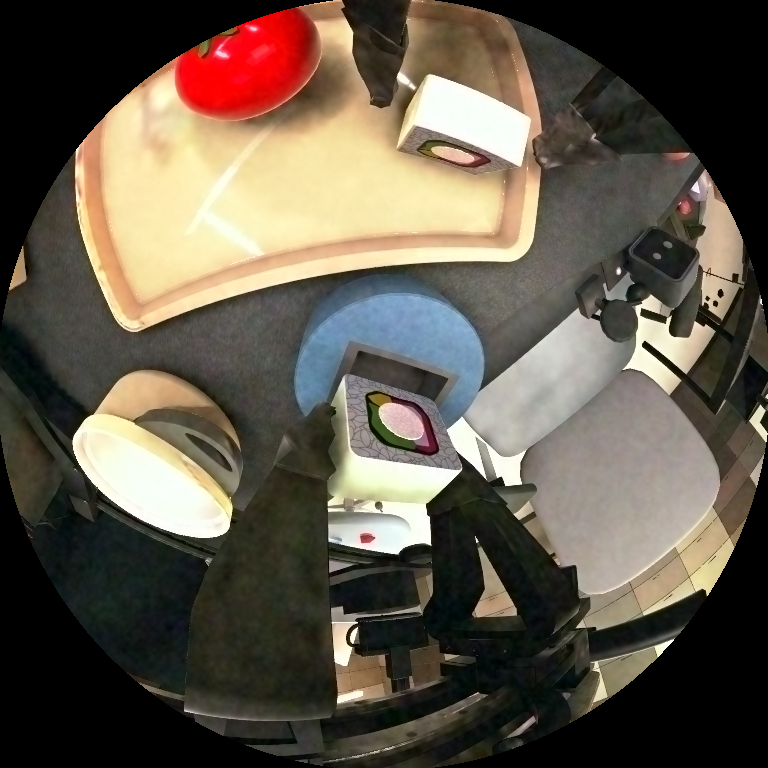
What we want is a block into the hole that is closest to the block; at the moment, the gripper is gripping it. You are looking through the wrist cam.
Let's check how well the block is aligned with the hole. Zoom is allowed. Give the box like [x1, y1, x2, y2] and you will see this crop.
[210, 320, 460, 570]
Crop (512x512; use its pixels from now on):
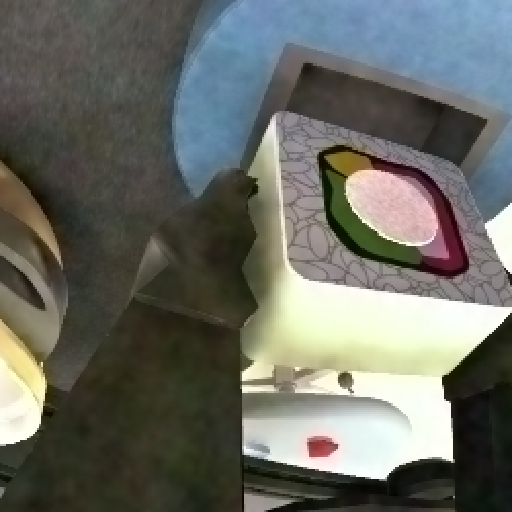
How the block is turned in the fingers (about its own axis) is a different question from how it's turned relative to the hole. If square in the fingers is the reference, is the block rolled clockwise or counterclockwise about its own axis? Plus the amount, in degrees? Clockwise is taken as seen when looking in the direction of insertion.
5° counterclockwise
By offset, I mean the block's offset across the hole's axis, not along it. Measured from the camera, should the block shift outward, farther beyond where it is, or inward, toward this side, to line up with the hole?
Outward
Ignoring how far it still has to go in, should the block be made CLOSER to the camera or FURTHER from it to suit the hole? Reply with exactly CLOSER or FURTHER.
FURTHER
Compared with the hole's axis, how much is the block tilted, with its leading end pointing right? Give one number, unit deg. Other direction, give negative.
0
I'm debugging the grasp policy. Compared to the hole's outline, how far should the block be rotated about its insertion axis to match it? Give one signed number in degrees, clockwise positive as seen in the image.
-2°
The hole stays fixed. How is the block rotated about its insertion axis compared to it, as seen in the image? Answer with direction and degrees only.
clockwise 2 degrees
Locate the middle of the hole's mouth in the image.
(377, 142)
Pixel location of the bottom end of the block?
(347, 178)
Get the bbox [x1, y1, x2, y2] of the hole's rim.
[261, 61, 491, 205]
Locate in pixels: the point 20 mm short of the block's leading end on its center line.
(364, 260)
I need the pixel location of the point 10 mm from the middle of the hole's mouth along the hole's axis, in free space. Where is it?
(386, 173)
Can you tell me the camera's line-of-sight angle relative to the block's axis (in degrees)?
42
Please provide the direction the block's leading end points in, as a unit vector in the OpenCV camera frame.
[-0.15, -0.59, 0.79]
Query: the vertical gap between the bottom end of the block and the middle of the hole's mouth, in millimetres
15
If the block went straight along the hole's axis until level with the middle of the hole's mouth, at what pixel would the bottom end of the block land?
(337, 131)
